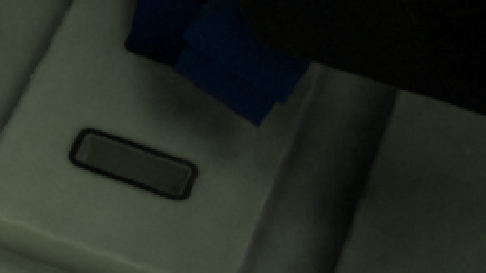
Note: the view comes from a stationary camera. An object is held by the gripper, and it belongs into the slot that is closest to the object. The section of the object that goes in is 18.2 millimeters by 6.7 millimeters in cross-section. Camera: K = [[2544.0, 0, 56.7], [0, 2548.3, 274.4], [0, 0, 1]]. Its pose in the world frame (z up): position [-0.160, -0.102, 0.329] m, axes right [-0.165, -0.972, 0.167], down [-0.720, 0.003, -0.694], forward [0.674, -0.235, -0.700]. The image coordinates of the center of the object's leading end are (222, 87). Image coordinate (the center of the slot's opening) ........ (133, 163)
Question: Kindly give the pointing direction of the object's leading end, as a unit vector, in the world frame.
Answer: [0.20, 0.14, -0.97]

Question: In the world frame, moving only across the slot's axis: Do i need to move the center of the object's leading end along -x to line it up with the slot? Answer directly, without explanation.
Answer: No

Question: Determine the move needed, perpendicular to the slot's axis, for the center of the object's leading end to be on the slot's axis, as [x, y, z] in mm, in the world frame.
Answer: [6.6, 10.1, 0.0]

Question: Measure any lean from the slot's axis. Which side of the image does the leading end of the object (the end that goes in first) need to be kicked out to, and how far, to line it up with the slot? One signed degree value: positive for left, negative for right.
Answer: -12°

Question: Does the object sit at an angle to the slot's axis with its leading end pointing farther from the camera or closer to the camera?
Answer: Farther

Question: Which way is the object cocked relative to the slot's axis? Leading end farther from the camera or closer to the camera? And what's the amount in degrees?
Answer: Farther, 8 deg

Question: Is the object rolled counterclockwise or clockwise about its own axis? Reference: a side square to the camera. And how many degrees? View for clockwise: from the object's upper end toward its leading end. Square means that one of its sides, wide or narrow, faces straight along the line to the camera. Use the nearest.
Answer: Clockwise, 1 deg

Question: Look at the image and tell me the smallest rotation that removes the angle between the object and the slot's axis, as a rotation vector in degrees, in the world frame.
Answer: [-8, 11, 0]

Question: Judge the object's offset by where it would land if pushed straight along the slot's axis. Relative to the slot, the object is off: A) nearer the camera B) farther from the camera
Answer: A

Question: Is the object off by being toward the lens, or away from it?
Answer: Toward the lens, 2 mm.

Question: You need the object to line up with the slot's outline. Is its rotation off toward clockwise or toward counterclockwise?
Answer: It's off toward clockwise.

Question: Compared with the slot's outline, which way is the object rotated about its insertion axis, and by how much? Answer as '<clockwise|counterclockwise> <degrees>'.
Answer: clockwise 8
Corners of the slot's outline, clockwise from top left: (89, 133), (189, 168), (178, 194), (77, 158)
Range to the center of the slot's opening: 46.6 cm
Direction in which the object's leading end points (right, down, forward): [-0.33, 0.53, 0.78]
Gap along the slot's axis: 25 mm
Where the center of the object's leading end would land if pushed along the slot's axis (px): (193, 189)
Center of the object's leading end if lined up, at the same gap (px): (160, 61)
